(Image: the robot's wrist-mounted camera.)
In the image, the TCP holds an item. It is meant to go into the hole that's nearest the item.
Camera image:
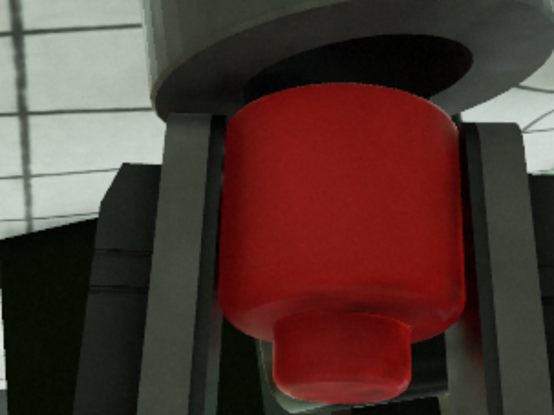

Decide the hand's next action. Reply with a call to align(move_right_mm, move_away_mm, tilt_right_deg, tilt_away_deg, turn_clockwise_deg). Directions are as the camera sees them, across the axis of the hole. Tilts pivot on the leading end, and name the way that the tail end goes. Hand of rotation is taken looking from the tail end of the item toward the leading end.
align(3.1, 0.9, 9, 10, 0)
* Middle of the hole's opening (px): (356, 82)
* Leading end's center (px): (340, 135)
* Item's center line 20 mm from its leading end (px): (340, 296)
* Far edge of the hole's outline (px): (361, 117)
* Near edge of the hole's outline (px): (350, 39)
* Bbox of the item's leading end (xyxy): [224, 79, 457, 181]
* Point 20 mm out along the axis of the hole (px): (386, 239)
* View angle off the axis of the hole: 70.6°
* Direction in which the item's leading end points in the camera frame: [0.02, -0.87, 0.50]
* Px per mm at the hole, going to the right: 8.0
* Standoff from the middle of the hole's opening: 7 mm
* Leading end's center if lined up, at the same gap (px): (365, 133)
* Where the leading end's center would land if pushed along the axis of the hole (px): (331, 84)
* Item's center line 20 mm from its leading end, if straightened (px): (370, 299)
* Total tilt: 13.3°
